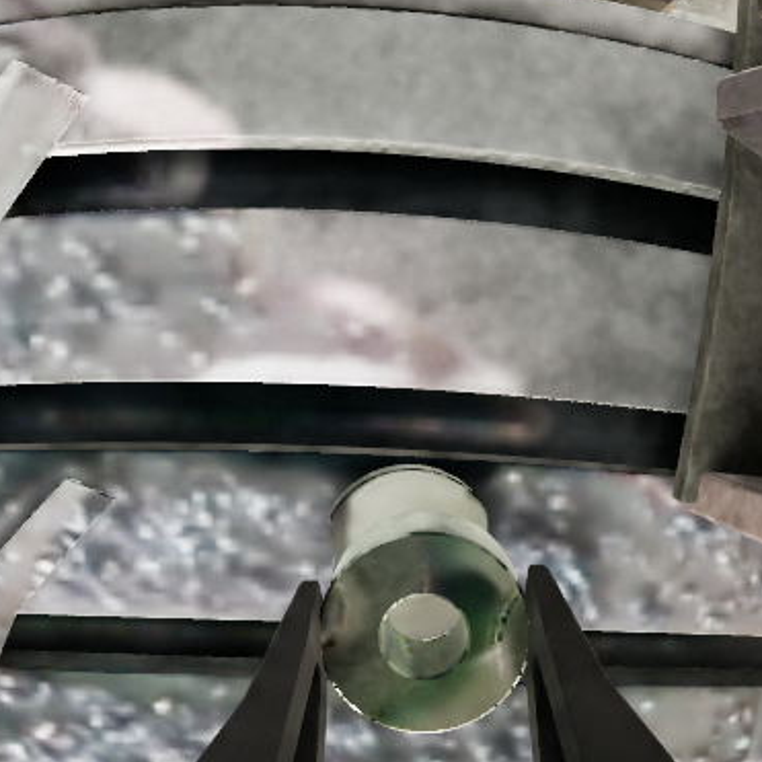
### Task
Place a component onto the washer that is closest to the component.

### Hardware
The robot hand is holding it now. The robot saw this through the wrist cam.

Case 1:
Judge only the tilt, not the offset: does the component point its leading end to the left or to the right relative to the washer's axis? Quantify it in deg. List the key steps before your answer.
Leading end at (424, 604)
20 mm back along its center line: (424, 636)
If it were straight, that would be at (435, 639)
The difference has a component of 9.9 px to the left
At about 5.35 px/mm, that's 9.9 / 5.35 = 1.9 mm
Its back end leans asin(1.9 / 20) = 5° that way, so its leading end points to the right
Final answer: Right, 5 degrees

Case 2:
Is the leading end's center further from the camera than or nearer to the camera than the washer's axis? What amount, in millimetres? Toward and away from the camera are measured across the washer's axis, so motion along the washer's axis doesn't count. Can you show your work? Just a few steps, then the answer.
Leading end at (424, 604), washer at (410, 558)
Gap along the axis ≈ 36.7 mm
Pushed straight on, it lands at (409, 557)
Its miss has a component of 1.7 px nearer to the camera
Scale that way ≈ 3.79 px/mm
Offset = 1.7 / 3.79 = 0.4 mm
Final answer: Nearer, 0.4 mm
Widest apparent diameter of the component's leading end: 191 px
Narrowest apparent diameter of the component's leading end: 181 px
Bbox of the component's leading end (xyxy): [329, 510, 520, 691]
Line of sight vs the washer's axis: 17 degrees
